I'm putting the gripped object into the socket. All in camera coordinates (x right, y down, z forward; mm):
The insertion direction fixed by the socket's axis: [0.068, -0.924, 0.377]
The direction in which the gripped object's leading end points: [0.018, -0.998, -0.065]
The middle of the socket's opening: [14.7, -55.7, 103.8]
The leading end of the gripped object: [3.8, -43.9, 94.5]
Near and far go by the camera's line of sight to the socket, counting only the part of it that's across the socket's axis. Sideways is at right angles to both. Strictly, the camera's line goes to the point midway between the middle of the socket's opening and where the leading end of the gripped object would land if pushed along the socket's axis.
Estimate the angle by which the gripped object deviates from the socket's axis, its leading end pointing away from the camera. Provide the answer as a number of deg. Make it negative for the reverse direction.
-26
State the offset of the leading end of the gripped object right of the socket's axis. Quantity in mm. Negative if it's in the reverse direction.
-10
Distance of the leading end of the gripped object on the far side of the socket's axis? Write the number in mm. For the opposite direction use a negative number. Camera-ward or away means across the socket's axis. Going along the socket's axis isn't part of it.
-5
